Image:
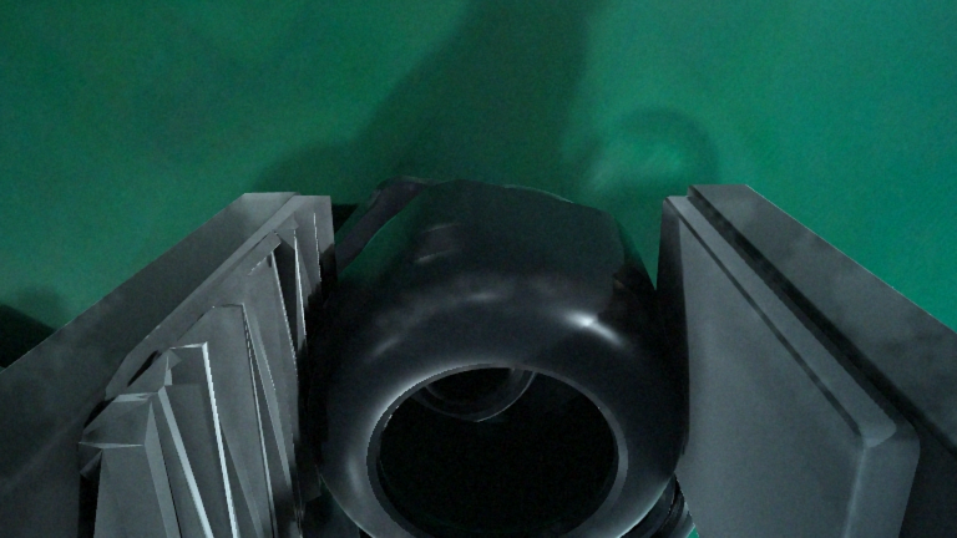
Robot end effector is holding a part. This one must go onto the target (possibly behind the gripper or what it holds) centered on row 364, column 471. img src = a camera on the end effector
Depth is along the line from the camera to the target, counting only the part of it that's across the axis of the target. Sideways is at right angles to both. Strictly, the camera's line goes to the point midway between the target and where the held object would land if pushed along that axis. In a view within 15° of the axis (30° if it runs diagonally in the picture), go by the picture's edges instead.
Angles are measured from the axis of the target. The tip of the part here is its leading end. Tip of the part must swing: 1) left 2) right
1

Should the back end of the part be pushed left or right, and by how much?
Right, 16.6°

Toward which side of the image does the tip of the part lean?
Right

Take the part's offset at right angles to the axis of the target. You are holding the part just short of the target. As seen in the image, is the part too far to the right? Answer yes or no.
Yes

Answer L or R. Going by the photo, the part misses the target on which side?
R

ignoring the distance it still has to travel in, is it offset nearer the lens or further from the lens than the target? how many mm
nearer the lens, 10.2 mm
